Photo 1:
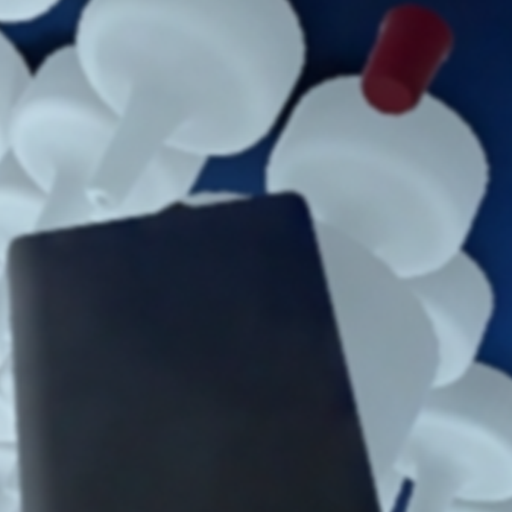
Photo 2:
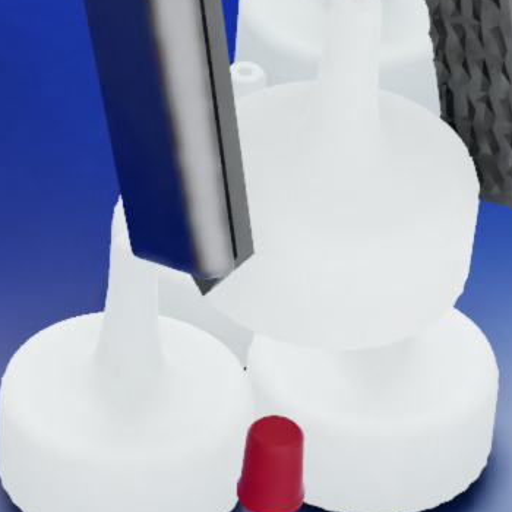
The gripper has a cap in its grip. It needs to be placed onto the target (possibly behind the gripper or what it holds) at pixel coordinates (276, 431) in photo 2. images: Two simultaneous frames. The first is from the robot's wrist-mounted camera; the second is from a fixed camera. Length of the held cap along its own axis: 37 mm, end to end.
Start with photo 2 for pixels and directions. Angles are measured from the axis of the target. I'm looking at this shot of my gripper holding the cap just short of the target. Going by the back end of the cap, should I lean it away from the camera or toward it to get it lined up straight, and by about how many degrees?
Away from the camera, 3°
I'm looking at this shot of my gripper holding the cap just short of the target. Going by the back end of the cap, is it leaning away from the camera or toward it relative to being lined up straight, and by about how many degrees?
Toward the camera, 3°
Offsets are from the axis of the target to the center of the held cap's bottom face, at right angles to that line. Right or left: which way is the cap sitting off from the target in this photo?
right
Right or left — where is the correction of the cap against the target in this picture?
Left
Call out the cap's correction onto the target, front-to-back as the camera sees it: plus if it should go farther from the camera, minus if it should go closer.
-0.7 mm
